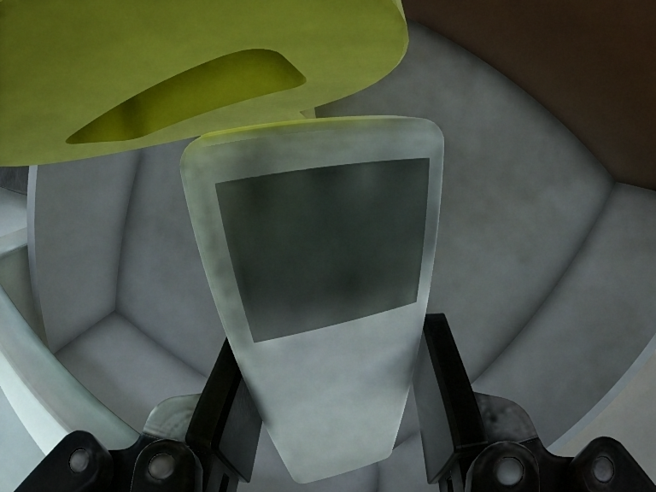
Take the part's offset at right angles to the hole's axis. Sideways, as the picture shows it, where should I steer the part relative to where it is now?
Further left
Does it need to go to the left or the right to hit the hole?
left
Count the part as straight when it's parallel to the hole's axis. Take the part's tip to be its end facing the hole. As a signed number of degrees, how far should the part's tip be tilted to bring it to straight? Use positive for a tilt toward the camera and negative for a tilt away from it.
-12°
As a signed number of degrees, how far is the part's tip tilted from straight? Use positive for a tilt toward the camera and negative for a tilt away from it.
+12°
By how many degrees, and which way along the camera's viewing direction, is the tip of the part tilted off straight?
12° toward the camera
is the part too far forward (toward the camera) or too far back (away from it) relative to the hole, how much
too far forward, 7 mm
